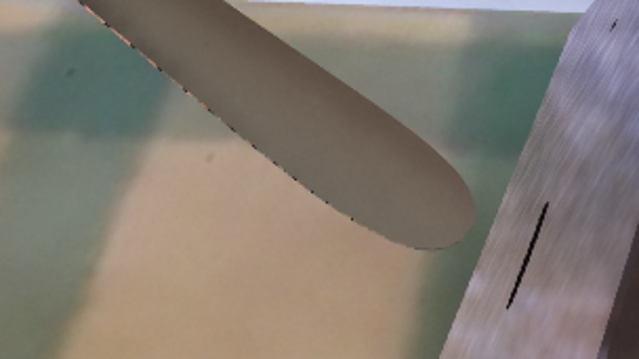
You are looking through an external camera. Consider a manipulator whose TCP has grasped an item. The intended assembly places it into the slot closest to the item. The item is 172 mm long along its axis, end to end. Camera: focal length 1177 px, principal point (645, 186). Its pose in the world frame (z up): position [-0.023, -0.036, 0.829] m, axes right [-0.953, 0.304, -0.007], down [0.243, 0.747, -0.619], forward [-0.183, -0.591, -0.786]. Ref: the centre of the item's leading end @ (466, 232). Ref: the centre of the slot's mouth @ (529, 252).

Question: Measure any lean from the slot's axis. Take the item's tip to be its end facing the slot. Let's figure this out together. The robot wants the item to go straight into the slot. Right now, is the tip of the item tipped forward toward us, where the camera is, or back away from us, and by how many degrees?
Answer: Forward toward us, 12 degrees.

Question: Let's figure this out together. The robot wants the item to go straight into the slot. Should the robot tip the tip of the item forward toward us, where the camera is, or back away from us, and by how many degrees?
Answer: Back away from us, 12 degrees.

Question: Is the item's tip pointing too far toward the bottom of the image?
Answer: Yes

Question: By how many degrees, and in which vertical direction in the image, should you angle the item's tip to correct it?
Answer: 8° up

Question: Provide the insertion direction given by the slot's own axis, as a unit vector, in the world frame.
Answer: [-0.74, 0.45, -0.50]

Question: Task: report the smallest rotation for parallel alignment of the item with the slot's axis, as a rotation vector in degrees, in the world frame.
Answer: [-8, -2, 11]

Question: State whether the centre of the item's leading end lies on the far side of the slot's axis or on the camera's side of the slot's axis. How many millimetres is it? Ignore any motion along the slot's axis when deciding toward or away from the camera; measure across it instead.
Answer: Far side, 2 mm

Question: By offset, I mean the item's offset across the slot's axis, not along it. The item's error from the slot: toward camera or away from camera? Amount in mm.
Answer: Away from camera, 2 mm.
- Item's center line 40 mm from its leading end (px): (193, 41)
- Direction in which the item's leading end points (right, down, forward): [0.81, 0.58, 0.05]
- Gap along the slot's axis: 8 mm
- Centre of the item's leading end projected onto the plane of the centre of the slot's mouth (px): (520, 261)
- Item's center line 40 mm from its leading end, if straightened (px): (154, 71)
